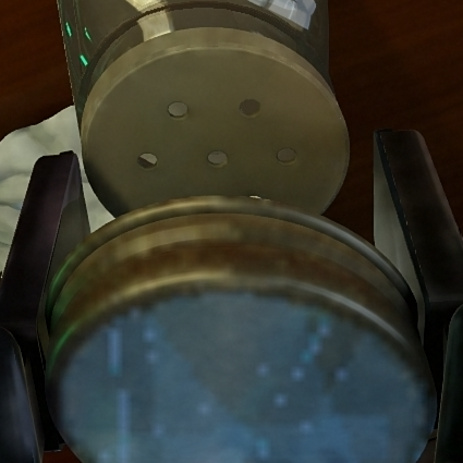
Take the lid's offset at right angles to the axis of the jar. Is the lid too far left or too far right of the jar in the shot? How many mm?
Left, 2.0 mm

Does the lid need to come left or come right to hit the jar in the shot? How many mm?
Right, 2.0 mm

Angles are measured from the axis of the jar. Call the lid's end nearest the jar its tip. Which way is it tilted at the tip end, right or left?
right

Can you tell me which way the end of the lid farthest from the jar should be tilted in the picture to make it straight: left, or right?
Right

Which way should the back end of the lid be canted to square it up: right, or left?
It should be canted right.
